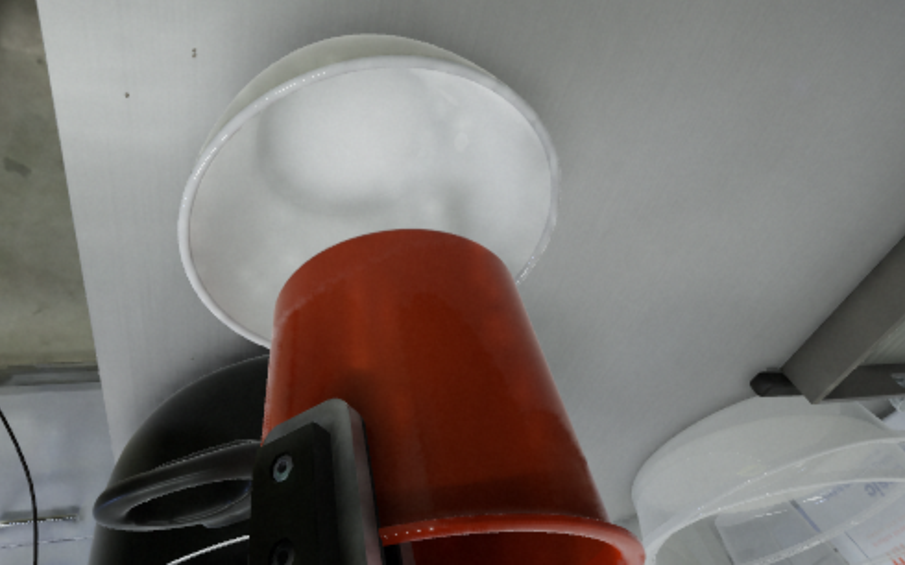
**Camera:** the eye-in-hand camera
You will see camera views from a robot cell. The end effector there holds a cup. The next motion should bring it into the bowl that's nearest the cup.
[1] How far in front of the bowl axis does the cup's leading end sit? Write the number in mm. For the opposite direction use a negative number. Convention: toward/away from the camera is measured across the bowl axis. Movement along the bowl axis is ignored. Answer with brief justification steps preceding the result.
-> Leading end at (395, 308), bowl at (380, 239)
Gap along the axis ≈ 19.7 mm
Pushed straight in, it lands at (383, 267)
Its miss has a component of 27.5 px away from the viewer
Scale that way ≈ 2.06 px/mm
Offset = 27.5 / 2.06 = 13.3 mm
=> -13.3

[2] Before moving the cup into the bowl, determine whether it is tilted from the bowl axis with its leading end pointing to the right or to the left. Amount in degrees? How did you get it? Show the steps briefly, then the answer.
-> Leading end at (395, 308)
50 mm back along its center line: (417, 463)
If it were straight, that would be at (436, 454)
The difference has a component of 20.5 px to the left
At about 3.85 px/mm, that's 20.5 / 3.85 = 5.3 mm
Its back end leans asin(5.3 / 50) = 6° that way, so its leading end points to the right
=> 6° right

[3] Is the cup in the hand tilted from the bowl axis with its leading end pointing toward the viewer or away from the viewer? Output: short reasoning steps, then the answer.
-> Leading end at (395, 308)
50 mm back along its center line: (417, 463)
If it were straight, that would be at (436, 454)
The difference has a component of 5.1 px away from the viewer
At about 1.87 px/mm, that's 5.1 / 1.87 = 2.7 mm
Its back end leans asin(2.7 / 50) = 3° that way, so its leading end points toward the viewer
=> Toward

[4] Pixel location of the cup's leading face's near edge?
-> (370, 228)

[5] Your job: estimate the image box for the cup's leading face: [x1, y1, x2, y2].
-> [277, 225, 510, 372]

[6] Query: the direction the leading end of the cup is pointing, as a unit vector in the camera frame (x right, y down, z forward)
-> [-0.09, -0.66, 0.75]
